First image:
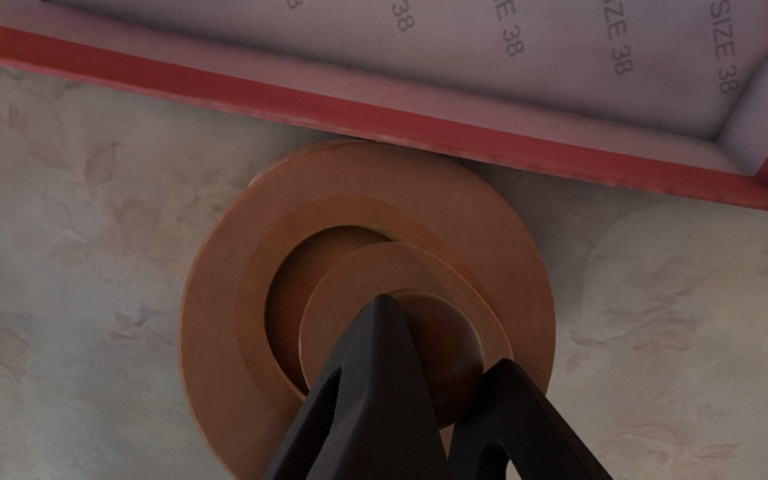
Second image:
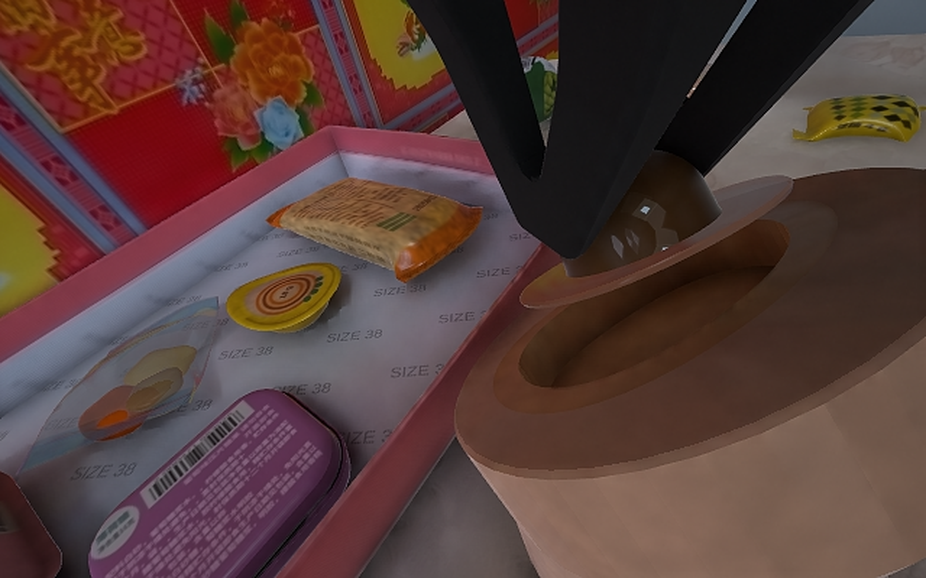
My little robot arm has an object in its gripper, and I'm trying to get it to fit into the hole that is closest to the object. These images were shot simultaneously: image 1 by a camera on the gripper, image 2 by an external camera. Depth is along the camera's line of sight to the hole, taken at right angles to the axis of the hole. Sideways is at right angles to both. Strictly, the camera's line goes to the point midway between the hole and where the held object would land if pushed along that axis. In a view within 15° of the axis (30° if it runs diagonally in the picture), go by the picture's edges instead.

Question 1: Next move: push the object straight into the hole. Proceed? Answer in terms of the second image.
No. Swing the object's back end 6° left and 3° towards the camera, pivoting on its leading end. Move the object 5.7 mm left and 3.0 mm towards the camera. Then push it straight in.

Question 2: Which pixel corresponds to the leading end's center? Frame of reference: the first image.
(414, 354)

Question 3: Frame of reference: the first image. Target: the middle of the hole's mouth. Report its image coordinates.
(381, 331)

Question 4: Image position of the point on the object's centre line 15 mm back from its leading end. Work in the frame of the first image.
(445, 372)

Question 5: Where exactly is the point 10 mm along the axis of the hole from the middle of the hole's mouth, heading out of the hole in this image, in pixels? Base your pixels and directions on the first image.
(392, 336)

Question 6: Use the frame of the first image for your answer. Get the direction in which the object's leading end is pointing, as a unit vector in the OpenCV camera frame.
[-0.31, -0.01, 0.95]

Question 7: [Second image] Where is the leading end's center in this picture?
(641, 244)

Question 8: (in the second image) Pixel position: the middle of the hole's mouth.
(635, 297)

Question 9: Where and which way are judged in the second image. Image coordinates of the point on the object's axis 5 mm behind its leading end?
(630, 220)

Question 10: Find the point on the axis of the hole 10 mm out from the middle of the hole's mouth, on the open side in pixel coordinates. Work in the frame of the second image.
(608, 253)

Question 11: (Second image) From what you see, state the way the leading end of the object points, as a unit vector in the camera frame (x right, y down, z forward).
[0.46, 0.88, 0.11]

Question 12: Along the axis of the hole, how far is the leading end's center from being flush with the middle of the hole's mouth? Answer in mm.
7.6 mm

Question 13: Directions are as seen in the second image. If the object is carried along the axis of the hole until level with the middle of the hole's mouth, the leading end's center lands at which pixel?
(661, 278)

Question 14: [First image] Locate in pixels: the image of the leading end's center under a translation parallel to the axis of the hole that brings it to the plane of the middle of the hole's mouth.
(405, 349)
